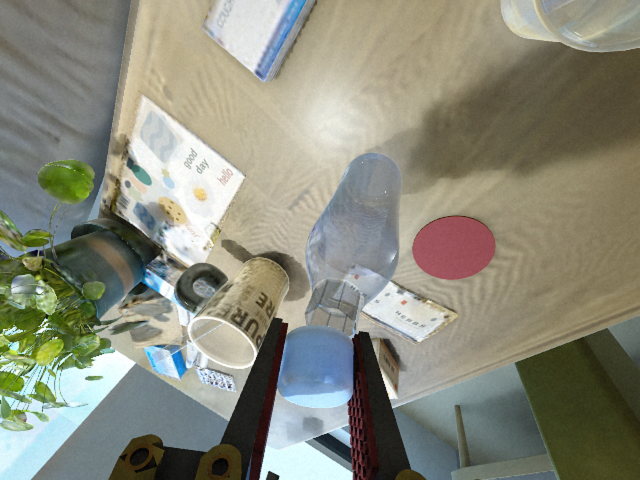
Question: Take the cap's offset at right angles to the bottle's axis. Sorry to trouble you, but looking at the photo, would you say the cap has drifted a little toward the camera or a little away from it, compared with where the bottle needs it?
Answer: away
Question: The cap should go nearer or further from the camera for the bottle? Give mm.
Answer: Nearer, 4.2 mm.
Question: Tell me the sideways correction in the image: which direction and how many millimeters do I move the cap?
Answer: Right, 2.4 mm
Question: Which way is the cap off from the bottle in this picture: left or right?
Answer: left
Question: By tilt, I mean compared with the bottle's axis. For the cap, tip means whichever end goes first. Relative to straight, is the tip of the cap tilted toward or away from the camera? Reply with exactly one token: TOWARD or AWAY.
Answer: TOWARD
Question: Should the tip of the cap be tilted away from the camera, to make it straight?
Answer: Yes
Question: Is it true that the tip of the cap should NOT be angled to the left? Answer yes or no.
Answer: yes
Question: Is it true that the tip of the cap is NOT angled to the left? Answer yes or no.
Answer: no
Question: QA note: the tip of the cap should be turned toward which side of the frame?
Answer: Right
